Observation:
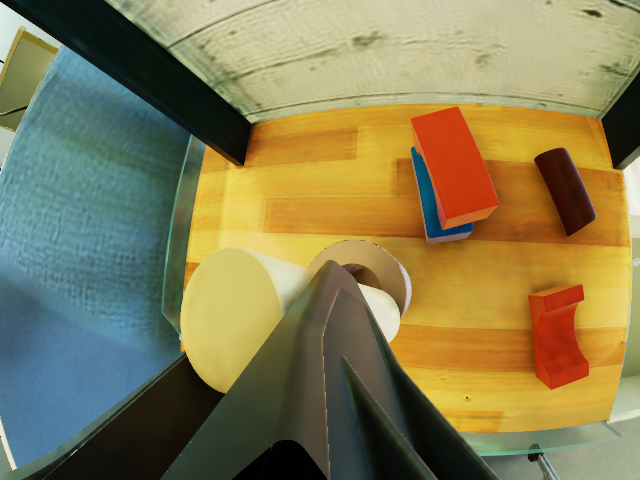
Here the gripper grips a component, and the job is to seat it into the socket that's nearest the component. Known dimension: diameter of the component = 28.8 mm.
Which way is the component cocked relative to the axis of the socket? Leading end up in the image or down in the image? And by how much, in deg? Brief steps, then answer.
Leading end at [369, 319]
50 mm back along its center line: [318, 321]
If it were straight, that would be at [339, 338]
The difference has a component of 16.1 px up in the image
At about 3.29 px/mm, that's 16.1 / 3.29 = 4.9 mm
Its rear end leans asin(4.9 / 50) = 6° that way, so its leading end points down in the image
=> 6° down
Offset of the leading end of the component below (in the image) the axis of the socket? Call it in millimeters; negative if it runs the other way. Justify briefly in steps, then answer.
Leading end at [369, 319], socket at [351, 293]
Gap along the axis ≈ 5.3 mm
Pushed straight in, it lands at [371, 318]
Its miss has a component of 24.4 px down in the image
Scale that way ≈ 2.06 px/mm
Offset = 24.4 / 2.06 = 11.8 mm
=> 11.8
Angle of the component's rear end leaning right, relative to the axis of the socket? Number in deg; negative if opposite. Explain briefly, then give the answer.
Leading end at [369, 319]
50 mm back along its center line: [318, 321]
If it were straight, that would be at [339, 338]
The difference has a component of 21.0 px left
At about 3.21 px/mm, that's 21.0 / 3.21 = 6.5 mm
Its rear end leans asin(6.5 / 50) = 7° that way, so its leading end points right
=> -7
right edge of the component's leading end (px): [400, 319]
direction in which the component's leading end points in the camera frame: [0.46, 0.24, 0.85]
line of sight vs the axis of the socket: 14°
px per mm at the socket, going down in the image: 2.1
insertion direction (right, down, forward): [0.35, 0.15, 0.93]
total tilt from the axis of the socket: 9°
